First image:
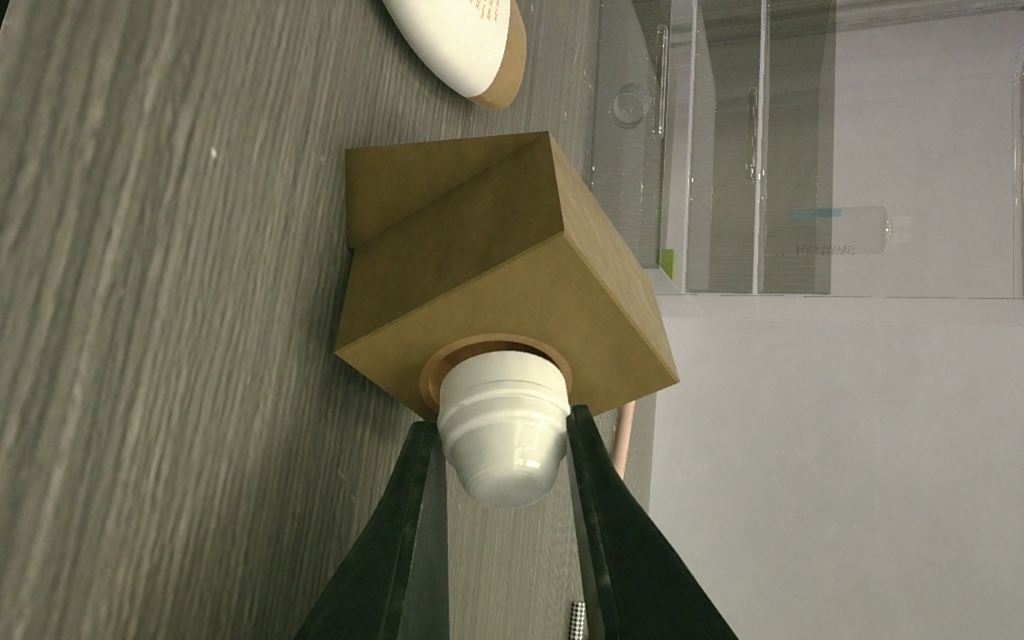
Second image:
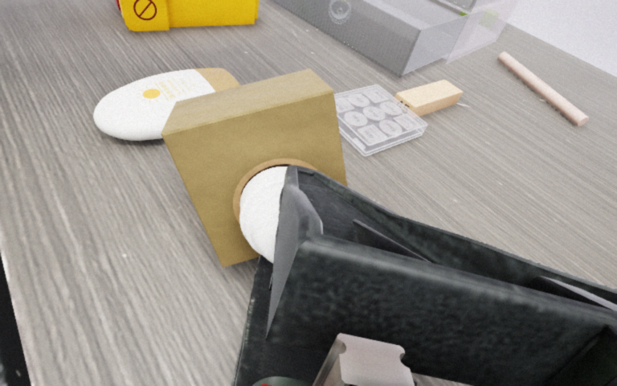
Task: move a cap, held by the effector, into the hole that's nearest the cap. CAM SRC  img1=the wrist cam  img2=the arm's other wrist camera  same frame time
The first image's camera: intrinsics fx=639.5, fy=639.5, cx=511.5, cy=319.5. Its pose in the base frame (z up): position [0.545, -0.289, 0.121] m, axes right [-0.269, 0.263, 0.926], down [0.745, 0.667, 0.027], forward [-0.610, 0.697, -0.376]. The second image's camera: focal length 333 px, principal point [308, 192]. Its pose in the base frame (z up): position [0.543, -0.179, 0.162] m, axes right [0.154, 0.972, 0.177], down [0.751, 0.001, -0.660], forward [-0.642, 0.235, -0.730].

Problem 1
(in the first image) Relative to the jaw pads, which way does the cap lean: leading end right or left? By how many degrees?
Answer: 1° left
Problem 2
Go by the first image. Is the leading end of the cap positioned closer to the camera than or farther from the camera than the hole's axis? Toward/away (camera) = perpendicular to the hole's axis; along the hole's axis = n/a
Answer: closer
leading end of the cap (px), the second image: [280, 202]
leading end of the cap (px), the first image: [503, 391]
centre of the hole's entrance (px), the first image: [496, 385]
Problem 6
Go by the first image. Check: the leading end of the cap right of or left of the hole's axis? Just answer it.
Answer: right
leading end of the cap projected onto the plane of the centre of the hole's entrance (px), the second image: [279, 198]
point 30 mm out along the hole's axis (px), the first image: [499, 482]
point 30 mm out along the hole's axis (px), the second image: [293, 246]
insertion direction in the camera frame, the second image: [-0.20, -0.50, 0.84]
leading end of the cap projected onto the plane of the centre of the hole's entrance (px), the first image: [502, 380]
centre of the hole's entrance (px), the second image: [282, 202]
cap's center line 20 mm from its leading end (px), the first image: [506, 455]
